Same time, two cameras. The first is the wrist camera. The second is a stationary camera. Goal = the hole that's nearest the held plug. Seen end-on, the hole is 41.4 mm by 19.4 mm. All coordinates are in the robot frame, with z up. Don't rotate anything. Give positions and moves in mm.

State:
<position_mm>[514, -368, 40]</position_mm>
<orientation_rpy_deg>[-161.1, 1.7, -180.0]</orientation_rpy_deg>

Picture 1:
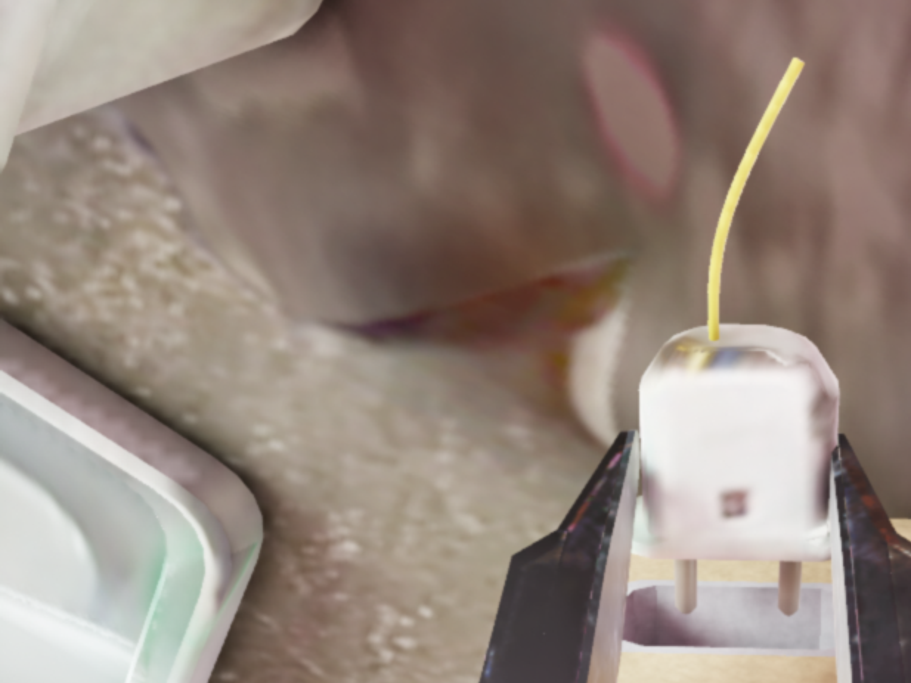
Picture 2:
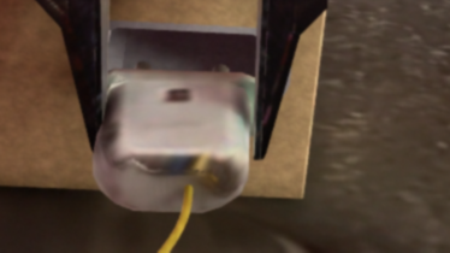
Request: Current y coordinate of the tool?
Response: -368
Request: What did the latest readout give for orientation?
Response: [-161.1, 1.7, -180.0]
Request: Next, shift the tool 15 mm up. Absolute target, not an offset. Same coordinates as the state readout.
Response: [514, -368, 55]
